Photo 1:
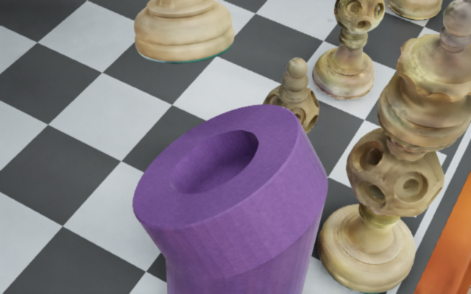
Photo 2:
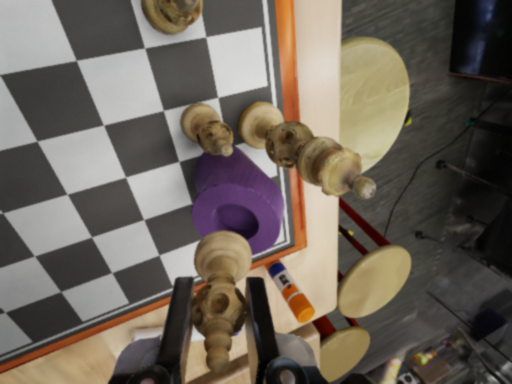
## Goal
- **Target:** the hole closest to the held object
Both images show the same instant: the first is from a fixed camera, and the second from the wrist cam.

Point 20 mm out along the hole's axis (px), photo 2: (226, 244)
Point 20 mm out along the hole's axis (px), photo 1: (182, 111)
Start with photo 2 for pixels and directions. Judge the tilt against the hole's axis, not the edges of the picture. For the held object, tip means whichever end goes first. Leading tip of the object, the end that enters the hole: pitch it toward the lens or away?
Toward the lens
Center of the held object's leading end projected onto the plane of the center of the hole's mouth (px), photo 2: (240, 211)
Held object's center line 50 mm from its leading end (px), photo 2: (218, 323)
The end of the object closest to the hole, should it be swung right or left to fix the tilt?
It should be swung right.
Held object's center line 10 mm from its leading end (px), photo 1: (181, 13)
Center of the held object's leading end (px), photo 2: (223, 253)
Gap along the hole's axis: 36.9 mm
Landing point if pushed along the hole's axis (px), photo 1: (241, 141)
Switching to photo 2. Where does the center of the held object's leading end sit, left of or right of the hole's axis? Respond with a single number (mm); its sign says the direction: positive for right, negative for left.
0.6
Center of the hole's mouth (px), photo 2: (234, 223)
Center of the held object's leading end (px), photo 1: (185, 45)
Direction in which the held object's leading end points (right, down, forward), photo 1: [0.08, 0.87, 0.49]
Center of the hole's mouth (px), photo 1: (213, 161)
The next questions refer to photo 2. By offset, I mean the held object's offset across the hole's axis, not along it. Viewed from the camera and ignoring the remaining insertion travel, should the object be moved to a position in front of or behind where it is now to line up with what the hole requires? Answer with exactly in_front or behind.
behind
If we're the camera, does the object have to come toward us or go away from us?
away from us
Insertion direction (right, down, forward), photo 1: [0.45, 0.76, 0.47]
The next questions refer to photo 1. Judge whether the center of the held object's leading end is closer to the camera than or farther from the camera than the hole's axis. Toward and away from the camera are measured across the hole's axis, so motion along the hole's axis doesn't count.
Farther
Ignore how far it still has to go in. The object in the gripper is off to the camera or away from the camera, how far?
Away from the camera, 2.0 mm.
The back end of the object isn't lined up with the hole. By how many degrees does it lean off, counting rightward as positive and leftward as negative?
+22°
